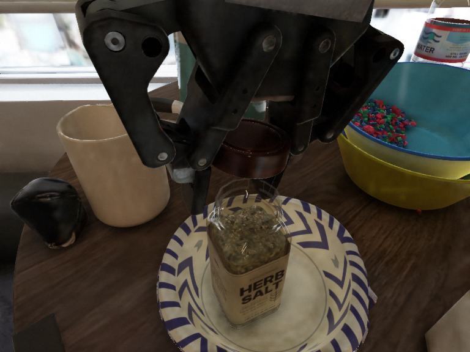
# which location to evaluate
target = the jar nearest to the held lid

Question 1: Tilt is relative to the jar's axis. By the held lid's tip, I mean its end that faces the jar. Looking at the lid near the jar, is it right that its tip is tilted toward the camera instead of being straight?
Yes
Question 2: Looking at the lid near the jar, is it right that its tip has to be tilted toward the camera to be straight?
No
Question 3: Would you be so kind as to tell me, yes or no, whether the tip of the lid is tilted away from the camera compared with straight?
No
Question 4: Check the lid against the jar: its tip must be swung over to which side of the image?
Right
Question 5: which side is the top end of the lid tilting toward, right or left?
right
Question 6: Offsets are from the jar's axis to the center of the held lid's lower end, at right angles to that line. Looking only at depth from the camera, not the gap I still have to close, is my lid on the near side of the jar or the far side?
It's on the far side.
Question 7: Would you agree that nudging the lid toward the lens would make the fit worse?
No
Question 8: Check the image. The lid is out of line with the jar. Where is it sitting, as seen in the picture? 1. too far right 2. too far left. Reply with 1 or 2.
2
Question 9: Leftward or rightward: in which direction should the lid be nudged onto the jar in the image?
Rightward
